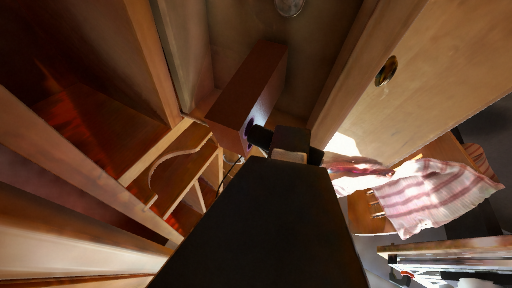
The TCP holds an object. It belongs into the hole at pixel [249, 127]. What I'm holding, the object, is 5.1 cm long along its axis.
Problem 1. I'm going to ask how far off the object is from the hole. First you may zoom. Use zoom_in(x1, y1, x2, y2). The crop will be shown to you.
zoom_in(210, 70, 340, 200)
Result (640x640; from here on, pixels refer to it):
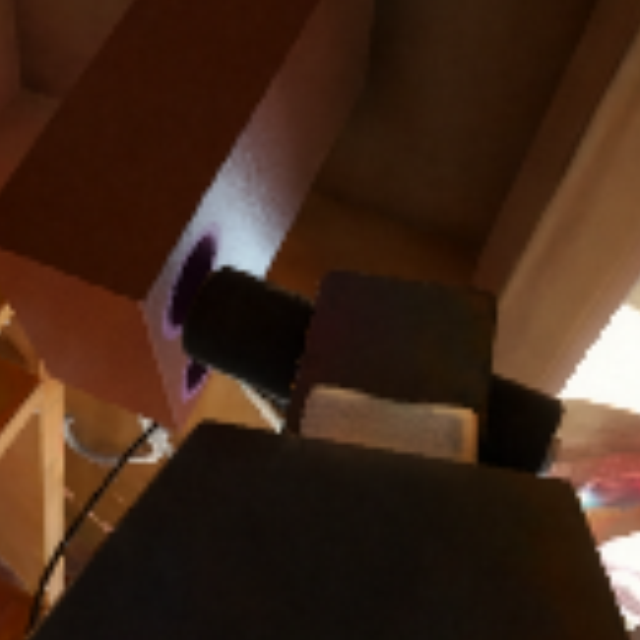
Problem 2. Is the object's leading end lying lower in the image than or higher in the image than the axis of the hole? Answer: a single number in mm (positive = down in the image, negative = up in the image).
3.3
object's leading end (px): (203, 309)
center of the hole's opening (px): (192, 280)
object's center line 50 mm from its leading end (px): (553, 448)
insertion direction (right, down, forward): [-0.90, -0.36, 0.24]
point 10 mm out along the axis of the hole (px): (252, 303)
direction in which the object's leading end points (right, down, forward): [-0.87, -0.36, 0.34]
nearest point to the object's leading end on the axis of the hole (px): (226, 293)
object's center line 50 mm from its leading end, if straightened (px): (552, 443)
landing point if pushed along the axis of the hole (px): (168, 295)
